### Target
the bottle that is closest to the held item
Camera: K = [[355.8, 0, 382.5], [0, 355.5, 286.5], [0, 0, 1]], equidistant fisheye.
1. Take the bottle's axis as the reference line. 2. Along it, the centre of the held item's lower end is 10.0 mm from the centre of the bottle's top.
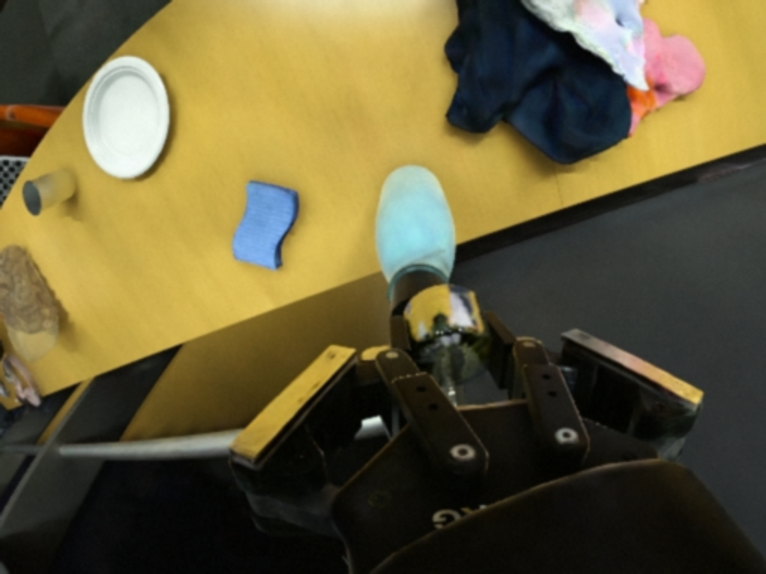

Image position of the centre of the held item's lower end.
(443, 316)
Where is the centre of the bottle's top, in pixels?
(421, 322)
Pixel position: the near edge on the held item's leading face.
(440, 284)
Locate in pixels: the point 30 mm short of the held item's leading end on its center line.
(451, 362)
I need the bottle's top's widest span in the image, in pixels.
64 px
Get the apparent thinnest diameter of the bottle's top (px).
51 px
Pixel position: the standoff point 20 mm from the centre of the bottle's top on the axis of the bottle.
(422, 347)
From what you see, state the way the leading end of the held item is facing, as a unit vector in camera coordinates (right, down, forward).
[0.00, -0.60, 0.80]
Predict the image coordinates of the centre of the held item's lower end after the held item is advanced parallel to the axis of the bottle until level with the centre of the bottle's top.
(441, 304)
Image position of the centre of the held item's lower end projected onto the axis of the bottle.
(421, 334)
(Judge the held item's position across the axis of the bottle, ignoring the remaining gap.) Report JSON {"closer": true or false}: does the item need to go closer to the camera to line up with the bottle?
{"closer": false}
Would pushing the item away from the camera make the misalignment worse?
No
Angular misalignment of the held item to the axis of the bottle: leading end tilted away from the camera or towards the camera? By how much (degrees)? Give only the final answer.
Towards, 7°
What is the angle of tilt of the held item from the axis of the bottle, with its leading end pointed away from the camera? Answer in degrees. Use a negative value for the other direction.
-7
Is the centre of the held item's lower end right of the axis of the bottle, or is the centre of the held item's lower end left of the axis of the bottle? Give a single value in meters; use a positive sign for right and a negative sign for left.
0.011
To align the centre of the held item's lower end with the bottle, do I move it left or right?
Left
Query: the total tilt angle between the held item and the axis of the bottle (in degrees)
7°
